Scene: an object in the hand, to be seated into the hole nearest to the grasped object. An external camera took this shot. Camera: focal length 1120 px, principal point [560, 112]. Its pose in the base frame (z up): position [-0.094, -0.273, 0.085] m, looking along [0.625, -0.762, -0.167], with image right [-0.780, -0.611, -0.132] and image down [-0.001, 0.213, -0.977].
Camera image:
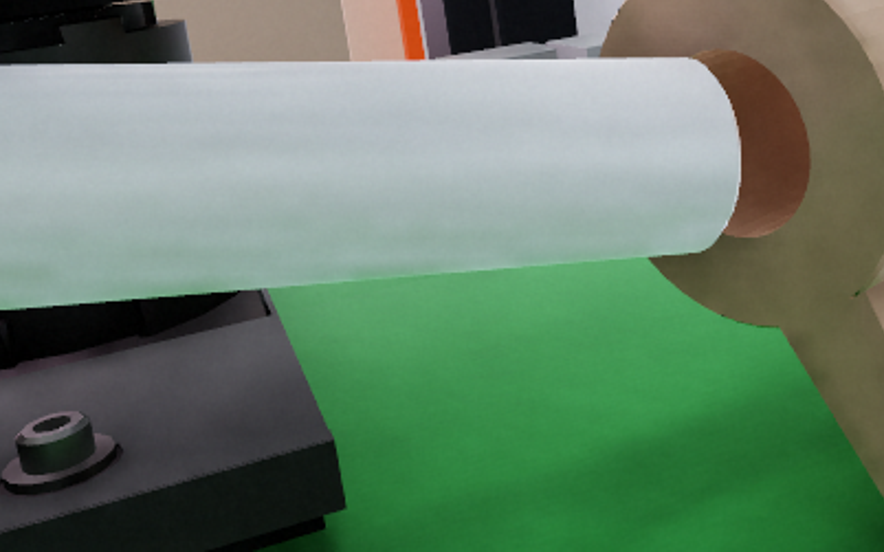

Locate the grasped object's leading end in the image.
[697, 154]

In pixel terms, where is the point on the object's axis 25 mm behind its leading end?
[509, 163]

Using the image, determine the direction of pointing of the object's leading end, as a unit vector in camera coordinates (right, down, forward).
[0.93, -0.03, 0.36]

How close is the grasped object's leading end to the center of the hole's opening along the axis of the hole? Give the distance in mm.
6.2 mm

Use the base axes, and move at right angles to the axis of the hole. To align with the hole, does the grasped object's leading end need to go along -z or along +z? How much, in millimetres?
0.2 mm -z

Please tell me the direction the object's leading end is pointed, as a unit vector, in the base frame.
[-0.50, -0.85, -0.16]

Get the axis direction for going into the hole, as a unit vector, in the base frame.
[-0.15, -0.99, 0.00]

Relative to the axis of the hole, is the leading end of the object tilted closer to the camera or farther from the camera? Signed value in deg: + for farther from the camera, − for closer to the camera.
-18

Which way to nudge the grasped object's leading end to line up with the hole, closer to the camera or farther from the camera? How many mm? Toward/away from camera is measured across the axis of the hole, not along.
0.1 mm farther

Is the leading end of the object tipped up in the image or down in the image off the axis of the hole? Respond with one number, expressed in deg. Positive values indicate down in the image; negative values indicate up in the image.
15

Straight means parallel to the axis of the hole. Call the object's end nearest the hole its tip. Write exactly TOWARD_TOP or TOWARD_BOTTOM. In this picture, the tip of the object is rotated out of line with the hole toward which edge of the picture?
TOWARD_BOTTOM
